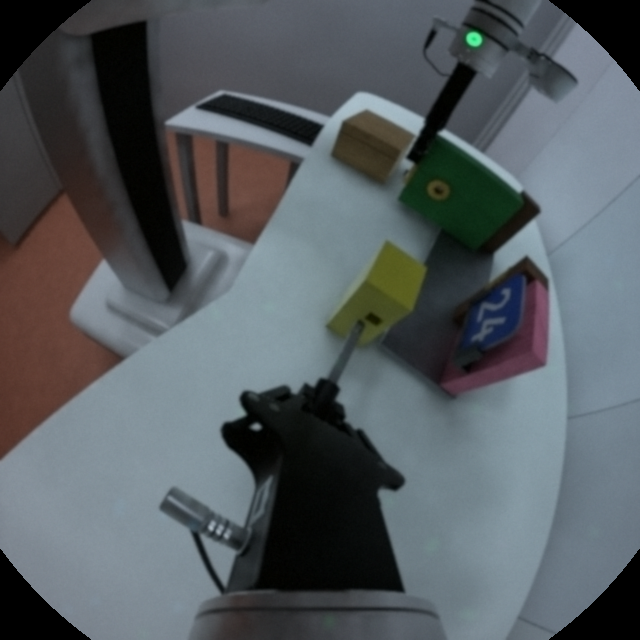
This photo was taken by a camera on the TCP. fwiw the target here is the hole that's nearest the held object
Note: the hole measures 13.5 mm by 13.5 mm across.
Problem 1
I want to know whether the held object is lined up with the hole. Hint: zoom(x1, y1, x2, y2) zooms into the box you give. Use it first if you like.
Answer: zoom(310, 260, 410, 360)
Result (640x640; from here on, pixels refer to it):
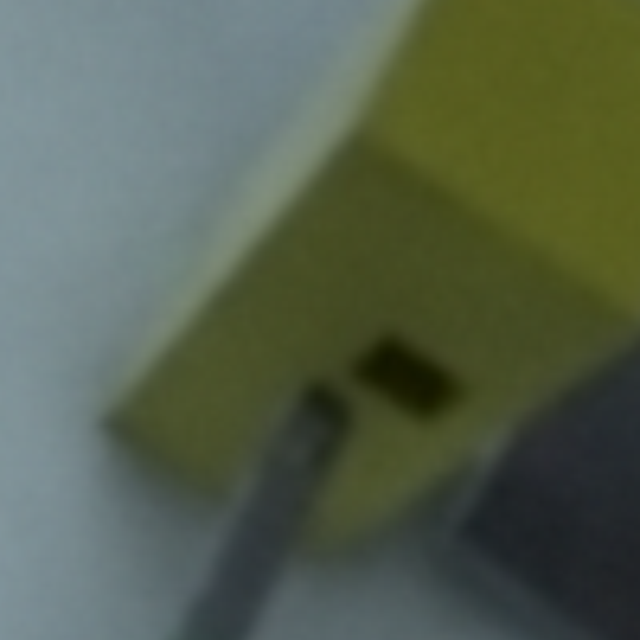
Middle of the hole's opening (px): [409, 381]
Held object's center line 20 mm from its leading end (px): [262, 523]
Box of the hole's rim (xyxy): [343, 331, 478, 428]

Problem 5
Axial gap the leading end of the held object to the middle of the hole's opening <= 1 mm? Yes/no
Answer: No
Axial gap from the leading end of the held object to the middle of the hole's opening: 7.3 mm
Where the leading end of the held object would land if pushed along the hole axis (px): [348, 349]
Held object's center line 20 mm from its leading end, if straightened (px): [260, 524]

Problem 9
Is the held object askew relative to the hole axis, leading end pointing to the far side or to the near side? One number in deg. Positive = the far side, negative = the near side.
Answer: 2

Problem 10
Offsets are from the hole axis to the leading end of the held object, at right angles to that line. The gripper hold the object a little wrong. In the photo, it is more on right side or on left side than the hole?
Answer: Left side

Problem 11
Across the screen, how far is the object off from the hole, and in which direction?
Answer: 8.6 mm to the left

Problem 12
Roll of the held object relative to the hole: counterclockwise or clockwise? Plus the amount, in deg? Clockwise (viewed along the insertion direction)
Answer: Can't tell exactly from this view: probably between 20° clockwise and 23° counterclockwise. I'd look again from closer, or from another side.
